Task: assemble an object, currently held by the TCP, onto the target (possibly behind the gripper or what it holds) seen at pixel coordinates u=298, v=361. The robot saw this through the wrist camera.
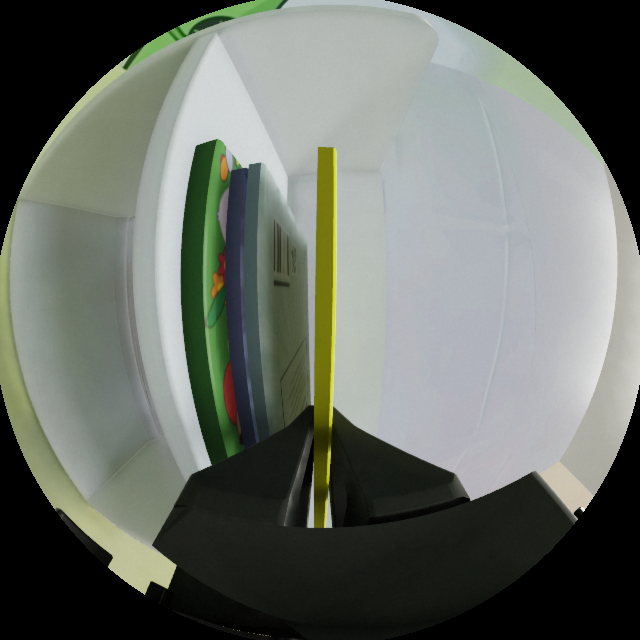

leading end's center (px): [316, 389]
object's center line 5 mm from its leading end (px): [323, 389]
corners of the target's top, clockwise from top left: [265, 161], [307, 240], [311, 423], [293, 536]
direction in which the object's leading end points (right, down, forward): [-1.00, -0.01, -0.01]
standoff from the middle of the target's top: 11.3 mm
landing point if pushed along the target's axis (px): [299, 388]
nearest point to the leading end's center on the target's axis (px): [315, 361]
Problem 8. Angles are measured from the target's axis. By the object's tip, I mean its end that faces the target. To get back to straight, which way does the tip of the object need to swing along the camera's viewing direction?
Away from the camera
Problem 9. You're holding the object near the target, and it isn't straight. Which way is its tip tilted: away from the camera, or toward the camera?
toward
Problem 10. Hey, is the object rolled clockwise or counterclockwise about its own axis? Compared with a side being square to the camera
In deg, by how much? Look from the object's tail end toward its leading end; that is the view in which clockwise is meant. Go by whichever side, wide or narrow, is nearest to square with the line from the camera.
counterclockwise, 25°
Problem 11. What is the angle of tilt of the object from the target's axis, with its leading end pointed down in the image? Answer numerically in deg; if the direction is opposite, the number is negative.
-1
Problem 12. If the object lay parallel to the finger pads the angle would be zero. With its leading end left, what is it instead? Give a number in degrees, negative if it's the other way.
90
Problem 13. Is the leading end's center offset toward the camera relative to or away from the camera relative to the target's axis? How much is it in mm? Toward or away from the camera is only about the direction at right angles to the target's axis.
Hard to tell from this view: somewhere between 8.0 mm toward and 9.0 mm away. A closer look or another angle would help.
